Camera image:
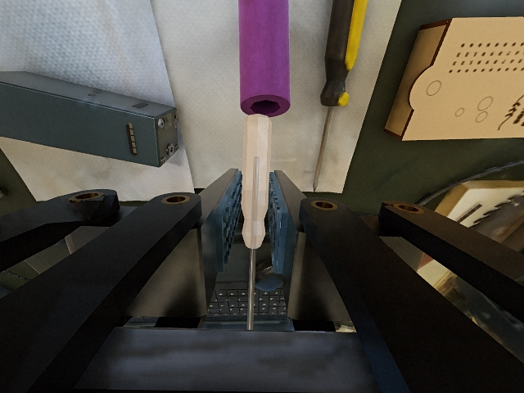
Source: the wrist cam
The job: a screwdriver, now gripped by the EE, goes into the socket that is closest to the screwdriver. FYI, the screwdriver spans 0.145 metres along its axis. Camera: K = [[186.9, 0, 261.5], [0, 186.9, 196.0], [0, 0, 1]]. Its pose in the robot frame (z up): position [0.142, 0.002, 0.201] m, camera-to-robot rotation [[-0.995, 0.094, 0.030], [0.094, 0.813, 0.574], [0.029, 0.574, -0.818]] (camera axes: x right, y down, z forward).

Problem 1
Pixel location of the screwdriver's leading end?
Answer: (258, 118)
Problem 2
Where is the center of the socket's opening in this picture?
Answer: (265, 107)
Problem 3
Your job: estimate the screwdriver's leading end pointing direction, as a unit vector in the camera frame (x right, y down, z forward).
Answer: [0.04, -1.00, 0.01]
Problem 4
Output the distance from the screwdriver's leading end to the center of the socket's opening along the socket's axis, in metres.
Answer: 0.0075
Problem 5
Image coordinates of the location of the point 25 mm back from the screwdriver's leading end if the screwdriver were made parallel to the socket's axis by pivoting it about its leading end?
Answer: (258, 162)
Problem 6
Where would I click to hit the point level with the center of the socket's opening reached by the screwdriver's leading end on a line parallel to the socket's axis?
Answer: (257, 105)
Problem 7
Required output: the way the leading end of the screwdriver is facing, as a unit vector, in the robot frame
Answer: [-0.13, -0.80, -0.58]
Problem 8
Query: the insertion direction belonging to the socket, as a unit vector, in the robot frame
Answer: [-0.08, -0.82, -0.56]
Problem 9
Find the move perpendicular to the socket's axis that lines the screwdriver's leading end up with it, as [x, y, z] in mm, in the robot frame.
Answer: [-4.2, 1.8, -2.1]
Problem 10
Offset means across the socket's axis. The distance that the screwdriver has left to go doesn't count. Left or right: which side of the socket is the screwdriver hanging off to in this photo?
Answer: left
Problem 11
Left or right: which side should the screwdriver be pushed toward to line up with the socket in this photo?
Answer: right
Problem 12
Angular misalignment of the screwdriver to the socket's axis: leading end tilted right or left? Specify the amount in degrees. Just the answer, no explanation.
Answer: 3° right
